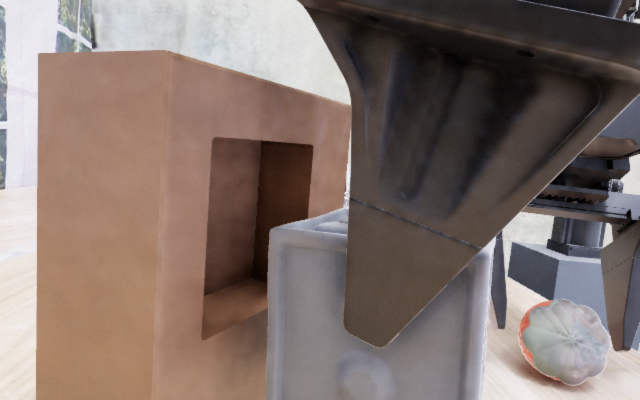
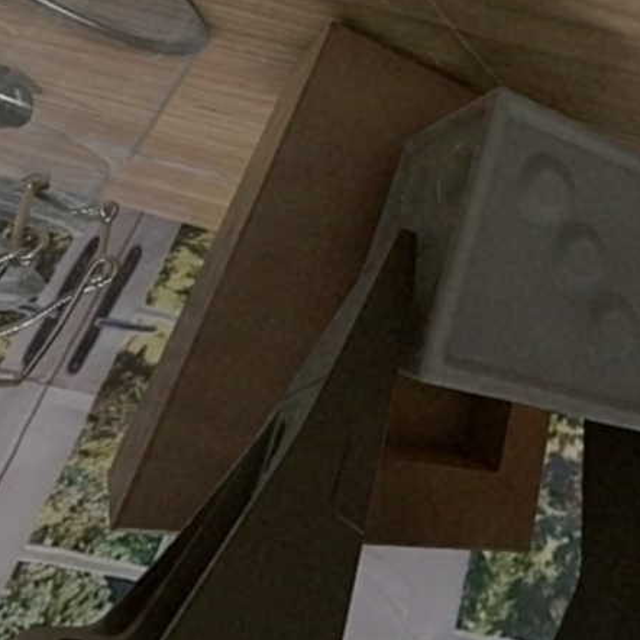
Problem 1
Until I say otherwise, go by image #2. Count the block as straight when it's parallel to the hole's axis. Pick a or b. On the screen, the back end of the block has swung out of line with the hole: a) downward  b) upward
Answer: a
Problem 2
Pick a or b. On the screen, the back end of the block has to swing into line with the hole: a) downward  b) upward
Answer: b
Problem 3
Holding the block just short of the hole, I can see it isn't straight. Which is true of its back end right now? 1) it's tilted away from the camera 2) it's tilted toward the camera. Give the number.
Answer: 2
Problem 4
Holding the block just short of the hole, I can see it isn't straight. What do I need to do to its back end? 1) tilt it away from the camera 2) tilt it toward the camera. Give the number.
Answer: 1
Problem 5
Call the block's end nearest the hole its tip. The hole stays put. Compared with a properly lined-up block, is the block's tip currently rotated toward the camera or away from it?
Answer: The tip is rotated 5° away from the camera.
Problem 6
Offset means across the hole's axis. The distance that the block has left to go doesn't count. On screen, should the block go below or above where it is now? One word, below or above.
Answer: below
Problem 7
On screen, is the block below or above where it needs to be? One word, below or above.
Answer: above
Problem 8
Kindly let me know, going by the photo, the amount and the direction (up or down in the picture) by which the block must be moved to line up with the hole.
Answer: Down, 23 mm
